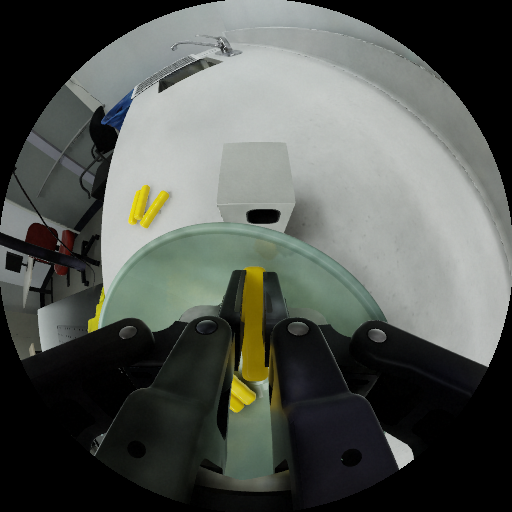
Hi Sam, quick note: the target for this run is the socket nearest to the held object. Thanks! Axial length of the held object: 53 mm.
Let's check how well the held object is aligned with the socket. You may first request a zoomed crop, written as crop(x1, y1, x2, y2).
crop(140, 180, 350, 390)
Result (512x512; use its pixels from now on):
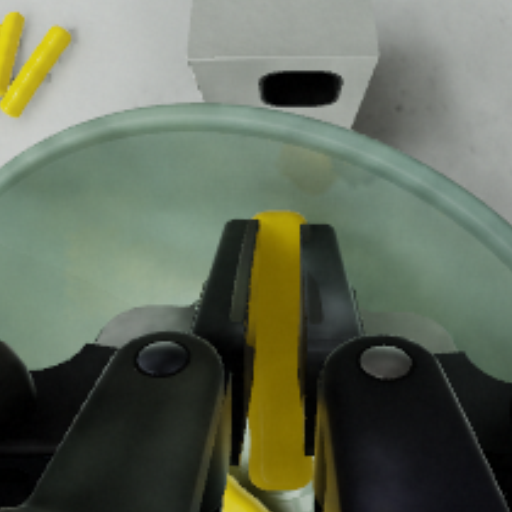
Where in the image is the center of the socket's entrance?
(300, 90)
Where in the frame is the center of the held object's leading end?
(278, 215)
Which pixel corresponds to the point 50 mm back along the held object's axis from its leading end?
(281, 472)
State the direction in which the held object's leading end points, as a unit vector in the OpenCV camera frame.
[-0.01, -0.93, 0.37]
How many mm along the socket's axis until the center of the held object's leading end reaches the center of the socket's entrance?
30 mm
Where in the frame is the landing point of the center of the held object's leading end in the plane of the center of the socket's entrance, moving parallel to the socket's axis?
(276, 80)
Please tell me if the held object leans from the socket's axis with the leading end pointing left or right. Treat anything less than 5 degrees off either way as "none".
none
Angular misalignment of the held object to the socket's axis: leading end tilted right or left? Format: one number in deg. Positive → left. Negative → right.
0
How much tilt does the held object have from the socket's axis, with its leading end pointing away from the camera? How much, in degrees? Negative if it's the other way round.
+8
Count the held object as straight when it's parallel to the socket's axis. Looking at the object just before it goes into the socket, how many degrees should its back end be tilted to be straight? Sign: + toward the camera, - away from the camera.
-8°
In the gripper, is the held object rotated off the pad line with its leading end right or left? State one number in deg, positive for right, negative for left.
-1
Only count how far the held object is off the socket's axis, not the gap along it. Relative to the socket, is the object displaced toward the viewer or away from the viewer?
Toward the viewer
